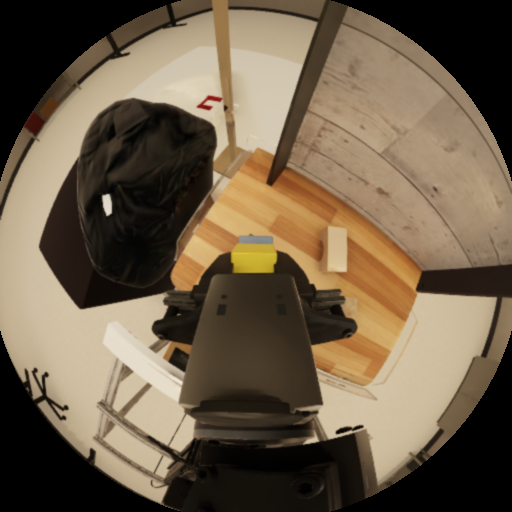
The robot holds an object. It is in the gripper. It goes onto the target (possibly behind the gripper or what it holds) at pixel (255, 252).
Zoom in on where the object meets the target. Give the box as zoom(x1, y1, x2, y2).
zoom(190, 220, 290, 320)
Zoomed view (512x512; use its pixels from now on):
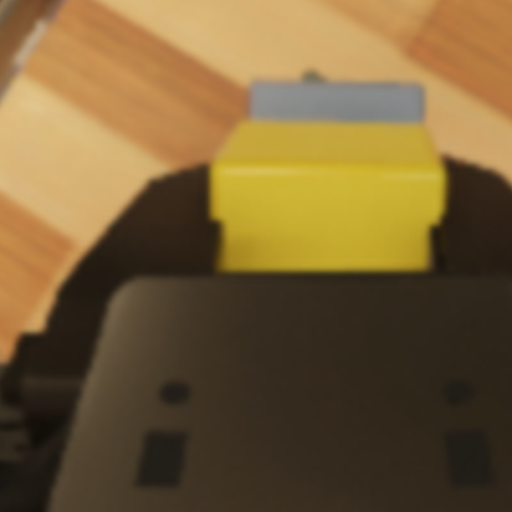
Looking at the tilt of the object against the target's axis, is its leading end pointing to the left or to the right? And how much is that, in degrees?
3 degrees right
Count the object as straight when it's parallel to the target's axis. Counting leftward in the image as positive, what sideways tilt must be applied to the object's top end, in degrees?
-3°
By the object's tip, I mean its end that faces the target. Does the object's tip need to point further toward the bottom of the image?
Yes
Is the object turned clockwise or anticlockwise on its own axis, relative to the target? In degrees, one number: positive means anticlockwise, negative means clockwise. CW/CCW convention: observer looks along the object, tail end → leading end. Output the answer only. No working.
0
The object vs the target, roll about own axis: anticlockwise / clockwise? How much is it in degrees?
0 degrees
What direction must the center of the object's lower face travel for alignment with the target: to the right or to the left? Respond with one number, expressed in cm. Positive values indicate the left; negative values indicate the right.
-0.08
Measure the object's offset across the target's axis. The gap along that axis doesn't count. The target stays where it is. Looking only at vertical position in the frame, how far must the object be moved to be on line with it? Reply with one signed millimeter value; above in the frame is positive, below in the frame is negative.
+8.2 mm
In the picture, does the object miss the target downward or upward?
It misses downward in the picture.
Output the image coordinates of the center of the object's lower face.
(331, 214)
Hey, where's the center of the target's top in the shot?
(335, 167)
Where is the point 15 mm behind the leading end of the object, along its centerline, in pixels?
(326, 245)
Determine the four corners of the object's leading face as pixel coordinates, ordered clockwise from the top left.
(236, 118), (429, 122), (421, 306), (238, 301)
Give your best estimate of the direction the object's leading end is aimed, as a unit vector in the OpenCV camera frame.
[0.03, -0.24, 0.97]
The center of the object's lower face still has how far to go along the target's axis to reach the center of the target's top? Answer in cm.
Unclear when looking along the axis: roughly 0.50 to 2.10 cm. A side view would settle it.
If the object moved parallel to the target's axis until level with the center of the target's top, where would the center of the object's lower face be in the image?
(330, 217)
